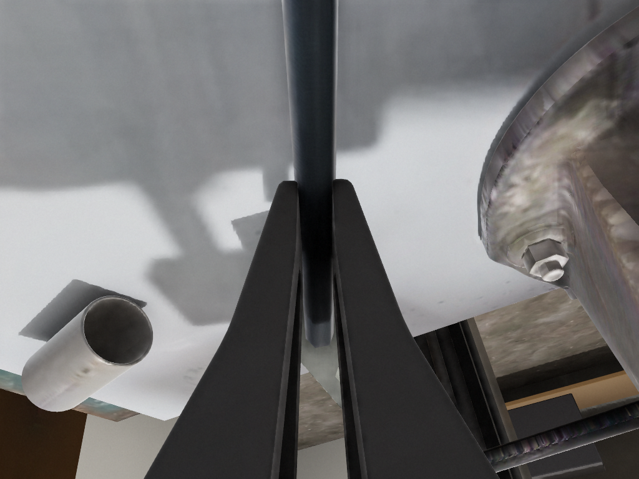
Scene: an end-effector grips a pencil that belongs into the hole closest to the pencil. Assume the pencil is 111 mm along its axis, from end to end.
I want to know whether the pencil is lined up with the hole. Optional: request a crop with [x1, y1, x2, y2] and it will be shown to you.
[200, 240, 430, 470]
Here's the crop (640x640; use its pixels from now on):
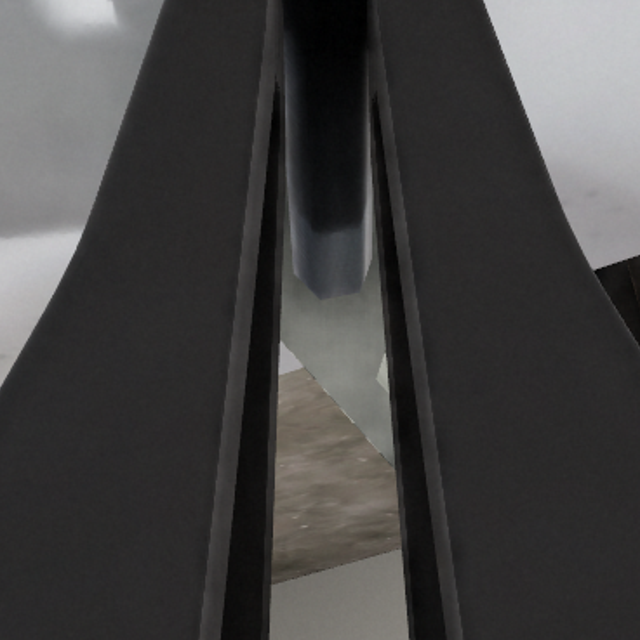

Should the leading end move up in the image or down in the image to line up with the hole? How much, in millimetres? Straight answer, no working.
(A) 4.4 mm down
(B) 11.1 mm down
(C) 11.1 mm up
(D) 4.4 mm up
B

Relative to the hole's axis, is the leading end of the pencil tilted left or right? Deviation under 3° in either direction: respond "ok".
ok

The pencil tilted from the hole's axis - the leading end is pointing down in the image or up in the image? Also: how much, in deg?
down, 37°

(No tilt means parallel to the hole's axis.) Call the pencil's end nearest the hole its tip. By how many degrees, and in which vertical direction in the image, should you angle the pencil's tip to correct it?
37° up
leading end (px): (333, 267)
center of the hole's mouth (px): (418, 369)
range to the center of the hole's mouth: 13.9 cm
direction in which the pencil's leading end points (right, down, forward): [0.02, 0.67, 0.74]
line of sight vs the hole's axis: 11°

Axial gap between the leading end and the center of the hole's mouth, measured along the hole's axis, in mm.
Can't tell exactly from nearly end-on: probably 6 to 21 mm. A look from the side would help.
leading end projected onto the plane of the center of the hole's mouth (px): (333, 257)
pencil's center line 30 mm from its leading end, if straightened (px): (332, 311)
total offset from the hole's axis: 14.1 mm
